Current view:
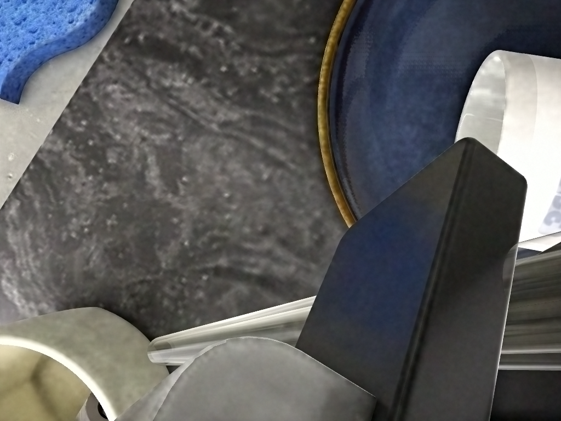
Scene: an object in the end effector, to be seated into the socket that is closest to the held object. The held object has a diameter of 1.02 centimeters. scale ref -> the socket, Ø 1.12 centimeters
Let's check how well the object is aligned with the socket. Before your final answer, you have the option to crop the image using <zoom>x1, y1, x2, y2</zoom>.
<zoom>20, 211, 230, 421</zoom>
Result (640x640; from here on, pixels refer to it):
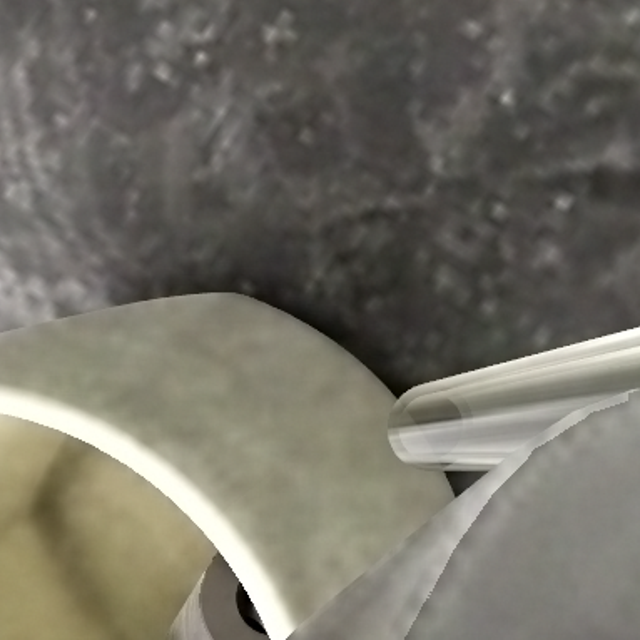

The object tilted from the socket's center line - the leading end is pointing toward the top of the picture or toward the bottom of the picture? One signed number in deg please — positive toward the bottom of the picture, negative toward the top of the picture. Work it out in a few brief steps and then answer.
Leading end at (430, 426)
50 mm back along its center line: (512, 416)
If it were straight, that would be at (561, 259)
The difference has a component of 152.2 px toward the bottom of the picture
At about 9.64 px/mm, that's 152.2 / 9.64 = 15.8 mm
Its rear end leans asin(15.8 / 50) = 18° that way, so its leading end points toward the top of the picture
So: -18

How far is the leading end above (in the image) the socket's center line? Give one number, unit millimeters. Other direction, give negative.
+2.4

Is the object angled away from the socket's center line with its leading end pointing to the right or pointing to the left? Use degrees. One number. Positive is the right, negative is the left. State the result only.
+3
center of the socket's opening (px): (275, 595)
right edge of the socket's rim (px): (314, 600)
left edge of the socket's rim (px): (236, 591)
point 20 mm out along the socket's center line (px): (304, 557)
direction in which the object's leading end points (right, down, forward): [-0.33, 0.23, 0.92]
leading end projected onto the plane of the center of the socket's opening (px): (308, 582)
